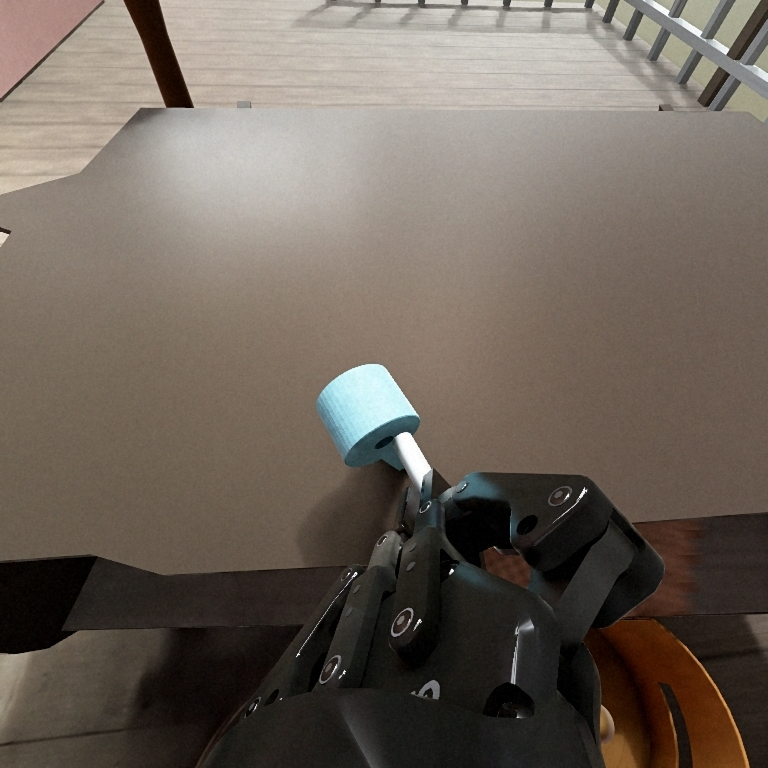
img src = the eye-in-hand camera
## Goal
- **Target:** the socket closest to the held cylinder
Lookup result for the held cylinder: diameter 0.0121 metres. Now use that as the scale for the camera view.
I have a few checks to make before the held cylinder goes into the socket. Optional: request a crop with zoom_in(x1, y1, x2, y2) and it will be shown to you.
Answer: zoom_in(370, 390, 470, 490)
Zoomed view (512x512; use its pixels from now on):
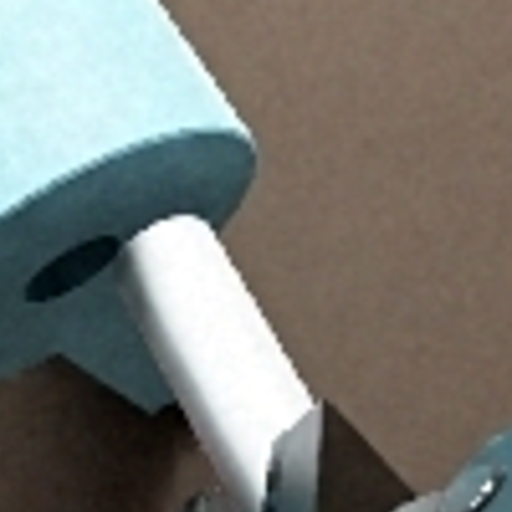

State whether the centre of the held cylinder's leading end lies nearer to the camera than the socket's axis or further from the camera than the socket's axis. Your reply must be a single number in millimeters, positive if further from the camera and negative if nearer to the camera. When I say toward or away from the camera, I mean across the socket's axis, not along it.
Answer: -7.9

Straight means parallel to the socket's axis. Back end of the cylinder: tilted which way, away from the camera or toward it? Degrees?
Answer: Toward the camera, 11°

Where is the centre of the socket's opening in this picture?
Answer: (72,269)

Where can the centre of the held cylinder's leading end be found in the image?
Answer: (160,251)

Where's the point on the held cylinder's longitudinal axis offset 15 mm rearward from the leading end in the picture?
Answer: (221,359)

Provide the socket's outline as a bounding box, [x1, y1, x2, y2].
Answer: [24, 235, 120, 302]

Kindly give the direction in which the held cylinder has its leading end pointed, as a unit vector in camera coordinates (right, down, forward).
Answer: [-0.40, -0.68, 0.62]

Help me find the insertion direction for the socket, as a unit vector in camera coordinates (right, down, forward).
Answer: [-0.50, -0.74, 0.45]

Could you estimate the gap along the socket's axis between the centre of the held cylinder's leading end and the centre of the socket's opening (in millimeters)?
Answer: 6.4

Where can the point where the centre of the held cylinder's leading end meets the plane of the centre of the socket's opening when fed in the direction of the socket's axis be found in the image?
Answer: (130,205)
